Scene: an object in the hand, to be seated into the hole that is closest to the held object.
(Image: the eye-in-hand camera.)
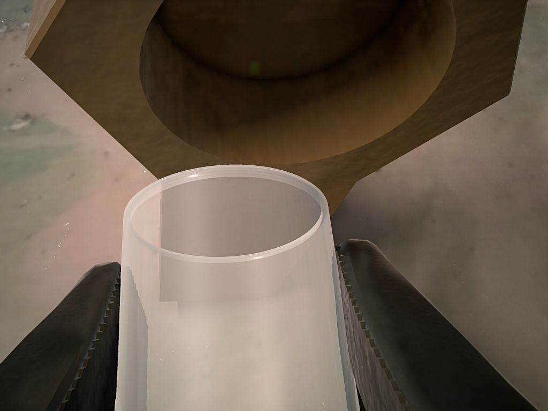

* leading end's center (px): (228, 219)
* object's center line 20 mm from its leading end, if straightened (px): (240, 383)
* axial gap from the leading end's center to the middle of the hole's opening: 5.9 mm
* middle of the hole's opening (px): (298, 79)
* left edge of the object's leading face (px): (128, 229)
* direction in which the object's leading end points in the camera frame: [-0.09, -0.87, 0.48]
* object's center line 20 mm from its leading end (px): (237, 383)

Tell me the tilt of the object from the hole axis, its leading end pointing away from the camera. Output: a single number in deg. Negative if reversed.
0

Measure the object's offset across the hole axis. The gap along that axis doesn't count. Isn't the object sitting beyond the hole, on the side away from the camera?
Yes

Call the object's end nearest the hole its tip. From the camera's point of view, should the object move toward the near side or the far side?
Toward the near side.
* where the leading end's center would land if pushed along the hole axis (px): (225, 180)
